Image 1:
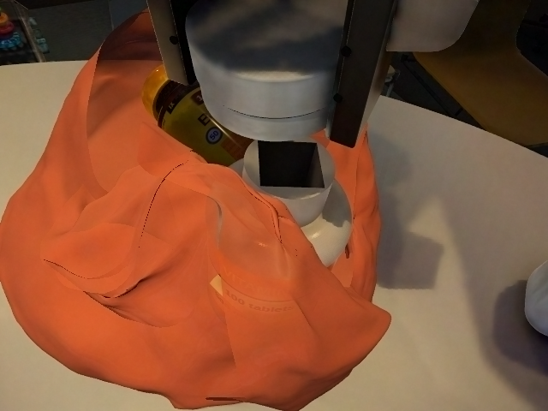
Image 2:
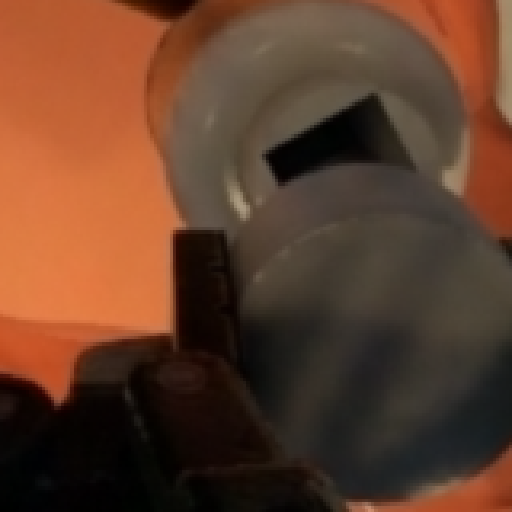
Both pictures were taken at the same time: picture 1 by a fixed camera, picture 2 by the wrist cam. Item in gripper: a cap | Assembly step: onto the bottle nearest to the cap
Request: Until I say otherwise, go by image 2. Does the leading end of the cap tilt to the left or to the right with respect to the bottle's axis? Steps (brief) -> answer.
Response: Leading end at [359, 294]
10 mm back along its center line: [371, 330]
If it were straight, that would be at [377, 319]
The difference has a component of 5.2 px to the left
At about 7.72 px/mm, that's 5.2 / 7.72 = 0.7 mm
Its back end leans asin(0.7 / 10) = 4° that way, so its leading end points to the right
So: Right
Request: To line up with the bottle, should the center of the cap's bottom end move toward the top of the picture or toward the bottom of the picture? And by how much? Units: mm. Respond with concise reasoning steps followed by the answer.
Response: Leading end at [359, 294], bottle at [348, 178]
Gap along the axis ≈ 33.9 mm
Pushed straight on, it lands at [311, 230]
Its miss has a component of 51.6 px toward the bottom of the picture
Scale that way ≈ 5.99 px/mm
Offset = 51.6 / 5.99 = 8.6 mm
So: 8.6 mm up
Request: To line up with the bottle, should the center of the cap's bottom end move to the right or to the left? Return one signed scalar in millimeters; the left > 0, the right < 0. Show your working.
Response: Leading end at [359, 294], bottle at [348, 178]
Gap along the axis ≈ 33.9 mm
Pushed straight on, it lands at [311, 230]
Its miss has a component of 36.7 px to the left
Scale that way ≈ 6.07 px/mm
Offset = 36.7 / 6.07 = 6.0 mm
So: -6.0
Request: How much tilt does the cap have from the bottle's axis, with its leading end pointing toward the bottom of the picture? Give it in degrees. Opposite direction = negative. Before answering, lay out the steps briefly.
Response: Leading end at [359, 294]
10 mm back along its center line: [371, 330]
If it were straight, that would be at [377, 319]
The difference has a component of 11.9 px toward the bottom of the picture
At about 7.55 px/mm, that's 11.9 / 7.55 = 1.6 mm
Its back end leans asin(1.6 / 10) = 9° that way, so its leading end points toward the top of the picture
So: -9
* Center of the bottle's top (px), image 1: [290, 163]
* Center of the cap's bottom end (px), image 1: [276, 84]
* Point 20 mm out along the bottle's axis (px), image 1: [300, 116]
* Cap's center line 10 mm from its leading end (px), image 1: [276, 51]
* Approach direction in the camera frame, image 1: [-0.12, 0.60, 0.79]
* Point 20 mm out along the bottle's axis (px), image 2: [379, 208]
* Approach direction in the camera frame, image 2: [-0.04, -0.10, 0.99]
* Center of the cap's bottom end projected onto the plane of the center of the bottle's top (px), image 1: [262, 172]
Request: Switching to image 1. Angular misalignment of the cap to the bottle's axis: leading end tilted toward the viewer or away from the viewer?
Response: Away
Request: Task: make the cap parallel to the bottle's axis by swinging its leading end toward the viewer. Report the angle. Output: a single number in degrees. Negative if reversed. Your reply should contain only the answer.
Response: 8
